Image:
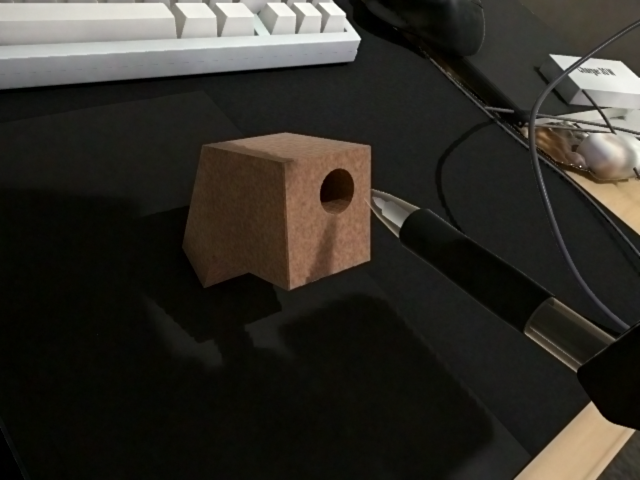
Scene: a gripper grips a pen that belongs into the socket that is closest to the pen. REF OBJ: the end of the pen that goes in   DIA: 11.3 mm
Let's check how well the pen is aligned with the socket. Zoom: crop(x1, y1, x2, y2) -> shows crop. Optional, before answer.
crop(300, 120, 490, 310)
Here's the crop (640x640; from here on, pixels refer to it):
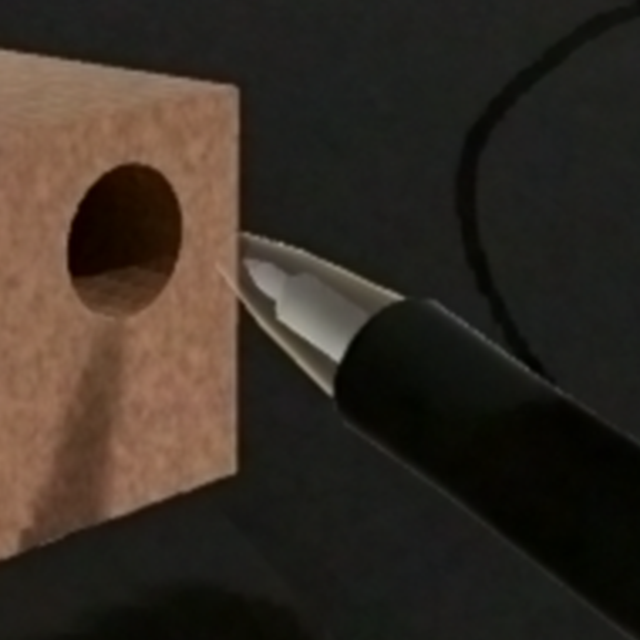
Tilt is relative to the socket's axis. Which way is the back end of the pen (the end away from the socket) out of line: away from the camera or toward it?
Away from the camera
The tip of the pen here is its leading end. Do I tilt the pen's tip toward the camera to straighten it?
No.
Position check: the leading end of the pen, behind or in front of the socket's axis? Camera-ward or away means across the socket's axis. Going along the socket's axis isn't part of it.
Behind
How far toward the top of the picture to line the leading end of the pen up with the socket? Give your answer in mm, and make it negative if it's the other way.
-1.3
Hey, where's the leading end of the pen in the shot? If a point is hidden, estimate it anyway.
(232, 251)
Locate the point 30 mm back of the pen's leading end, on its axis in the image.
(511, 449)
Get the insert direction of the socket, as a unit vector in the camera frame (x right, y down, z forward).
[-0.66, -0.23, 0.71]
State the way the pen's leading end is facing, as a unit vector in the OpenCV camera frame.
[-0.61, -0.52, 0.60]
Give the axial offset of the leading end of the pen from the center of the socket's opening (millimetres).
11.3 mm
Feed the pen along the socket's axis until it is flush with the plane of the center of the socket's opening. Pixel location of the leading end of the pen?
(136, 228)
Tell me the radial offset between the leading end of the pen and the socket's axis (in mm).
1.5 mm
